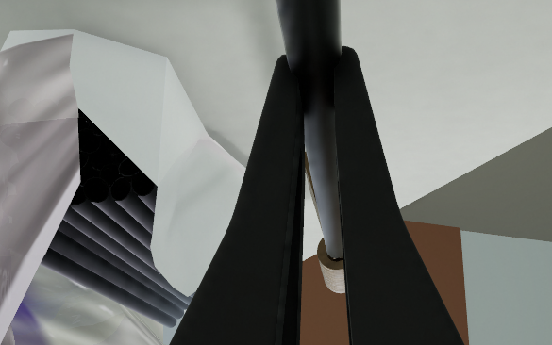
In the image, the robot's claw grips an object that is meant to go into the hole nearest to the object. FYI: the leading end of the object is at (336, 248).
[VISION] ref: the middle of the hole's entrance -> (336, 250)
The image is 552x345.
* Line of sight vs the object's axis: 9 degrees
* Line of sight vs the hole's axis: 13 degrees
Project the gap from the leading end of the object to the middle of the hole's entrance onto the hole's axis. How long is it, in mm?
Unclear when looking along the axis: probably 0 to 17 mm. A side view would help.
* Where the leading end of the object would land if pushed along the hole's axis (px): (336, 251)
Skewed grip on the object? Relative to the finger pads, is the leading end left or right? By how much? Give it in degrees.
0 degrees
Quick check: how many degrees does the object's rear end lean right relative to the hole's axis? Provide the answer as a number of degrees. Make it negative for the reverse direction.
1
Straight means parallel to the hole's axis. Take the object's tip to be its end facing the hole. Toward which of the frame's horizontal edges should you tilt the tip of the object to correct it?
Toward the bottom edge
